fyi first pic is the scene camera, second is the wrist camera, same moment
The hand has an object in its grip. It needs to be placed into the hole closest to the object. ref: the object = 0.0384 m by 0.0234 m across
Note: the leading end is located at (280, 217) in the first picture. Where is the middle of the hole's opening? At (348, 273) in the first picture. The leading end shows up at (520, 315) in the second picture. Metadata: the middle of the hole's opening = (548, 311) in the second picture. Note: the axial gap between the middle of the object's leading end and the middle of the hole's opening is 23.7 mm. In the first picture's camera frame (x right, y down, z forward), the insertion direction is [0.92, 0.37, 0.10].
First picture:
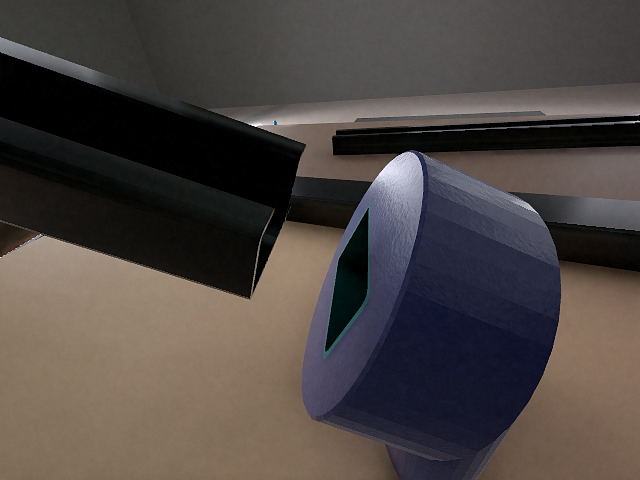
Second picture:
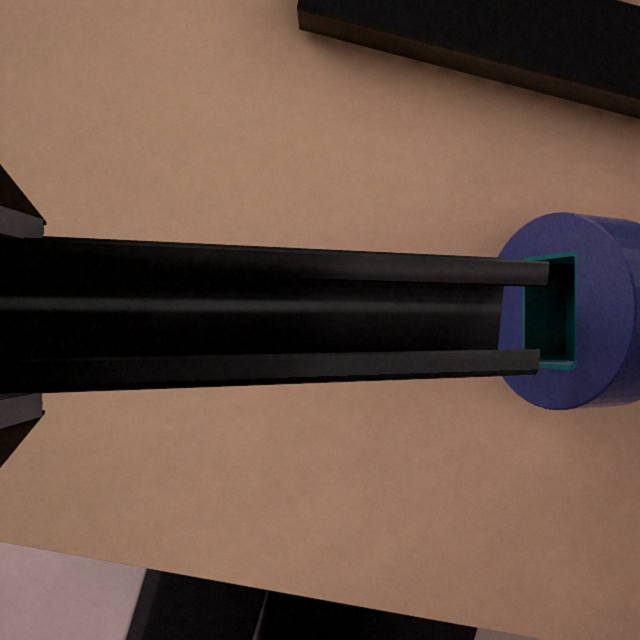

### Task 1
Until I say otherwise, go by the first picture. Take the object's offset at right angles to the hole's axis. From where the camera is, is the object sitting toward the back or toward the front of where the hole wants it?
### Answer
front
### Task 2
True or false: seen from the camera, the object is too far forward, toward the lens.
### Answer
True
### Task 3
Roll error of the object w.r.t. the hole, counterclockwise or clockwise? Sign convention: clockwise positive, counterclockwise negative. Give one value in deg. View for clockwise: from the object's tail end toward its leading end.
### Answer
9
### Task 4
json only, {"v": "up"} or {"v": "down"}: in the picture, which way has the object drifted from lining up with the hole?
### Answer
{"v": "up"}
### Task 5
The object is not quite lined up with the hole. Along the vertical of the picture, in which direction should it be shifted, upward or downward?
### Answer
Downward
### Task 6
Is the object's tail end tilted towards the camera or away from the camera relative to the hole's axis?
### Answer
away
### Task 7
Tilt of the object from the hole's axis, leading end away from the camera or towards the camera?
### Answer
towards
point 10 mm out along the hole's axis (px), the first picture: (317, 260)
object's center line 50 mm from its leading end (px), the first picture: (85, 152)
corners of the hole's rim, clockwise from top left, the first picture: (368, 206), (367, 297), (323, 355), (338, 259)
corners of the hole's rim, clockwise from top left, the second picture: (524, 261), (574, 255), (574, 365), (524, 362)
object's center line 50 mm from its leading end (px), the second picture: (391, 314)
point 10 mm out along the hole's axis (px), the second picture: (528, 311)
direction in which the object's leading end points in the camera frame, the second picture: [0.93, 0.00, 0.36]
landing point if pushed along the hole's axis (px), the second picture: (570, 316)
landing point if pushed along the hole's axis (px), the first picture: (364, 252)
